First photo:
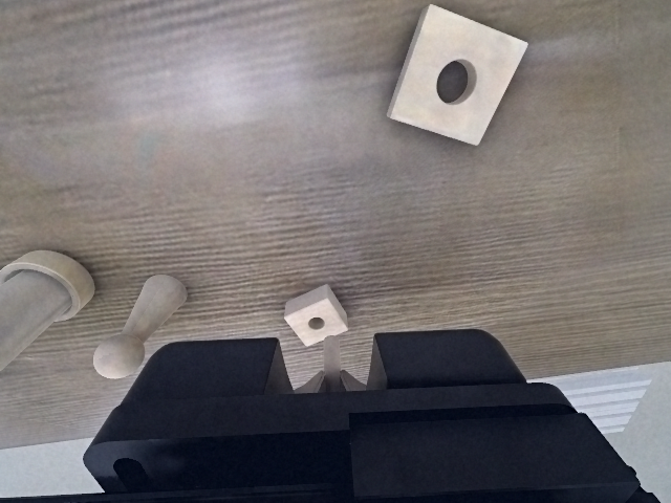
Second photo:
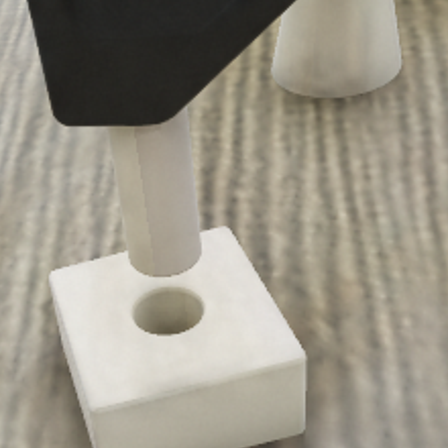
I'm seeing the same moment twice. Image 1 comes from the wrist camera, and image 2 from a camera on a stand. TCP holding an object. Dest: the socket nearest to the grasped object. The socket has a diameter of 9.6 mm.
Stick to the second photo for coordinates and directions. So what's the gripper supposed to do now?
Shift the object 8.8 mm farther from the camera. Then slide it straight in.
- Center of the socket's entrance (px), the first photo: (316, 323)
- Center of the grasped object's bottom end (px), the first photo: (331, 340)
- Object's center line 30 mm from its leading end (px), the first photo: (332, 388)
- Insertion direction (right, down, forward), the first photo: [-0.05, -0.49, 0.87]
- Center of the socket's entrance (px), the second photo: (167, 308)
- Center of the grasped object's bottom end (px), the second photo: (165, 257)
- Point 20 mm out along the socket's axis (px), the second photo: (155, 192)
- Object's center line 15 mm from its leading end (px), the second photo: (152, 152)
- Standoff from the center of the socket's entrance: 16.4 mm
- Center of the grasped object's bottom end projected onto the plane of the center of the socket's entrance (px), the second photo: (175, 352)
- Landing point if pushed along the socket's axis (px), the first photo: (330, 320)
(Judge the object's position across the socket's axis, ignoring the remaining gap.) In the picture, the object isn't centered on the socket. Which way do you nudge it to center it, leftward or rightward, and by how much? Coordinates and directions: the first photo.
Leftward, 8.4 mm
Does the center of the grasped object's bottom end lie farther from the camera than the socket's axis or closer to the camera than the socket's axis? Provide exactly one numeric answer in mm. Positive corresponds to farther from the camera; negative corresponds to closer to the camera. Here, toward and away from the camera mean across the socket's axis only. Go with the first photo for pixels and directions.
-2.5
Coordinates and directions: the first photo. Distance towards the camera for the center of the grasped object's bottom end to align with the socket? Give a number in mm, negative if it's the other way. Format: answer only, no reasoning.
-2.5
